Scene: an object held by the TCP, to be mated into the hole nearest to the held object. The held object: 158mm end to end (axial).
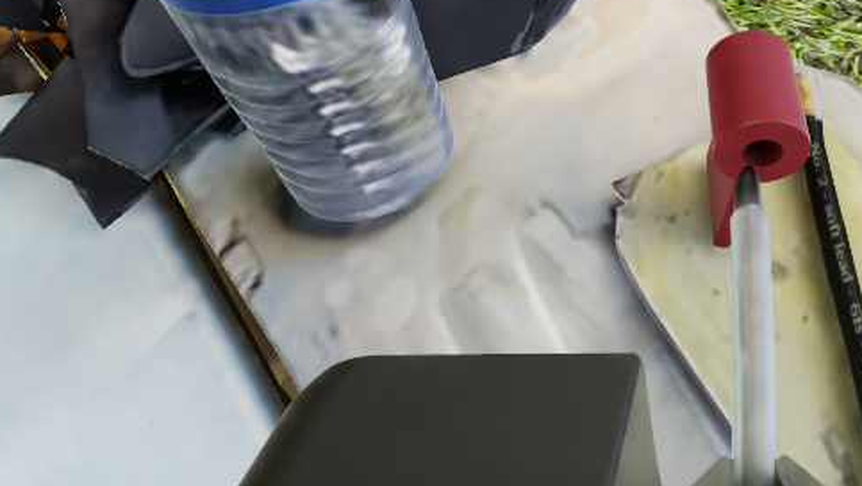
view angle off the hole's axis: 52.1°
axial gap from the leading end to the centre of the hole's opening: 5.1 mm
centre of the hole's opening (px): (762, 153)
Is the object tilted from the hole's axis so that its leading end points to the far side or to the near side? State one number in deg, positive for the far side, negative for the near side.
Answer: +17.6
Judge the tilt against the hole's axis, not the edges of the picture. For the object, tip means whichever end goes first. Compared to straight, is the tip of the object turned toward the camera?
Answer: No
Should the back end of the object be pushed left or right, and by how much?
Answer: Right, 4.0°
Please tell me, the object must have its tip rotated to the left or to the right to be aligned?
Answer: To the left.
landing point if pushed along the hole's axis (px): (746, 155)
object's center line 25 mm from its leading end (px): (749, 226)
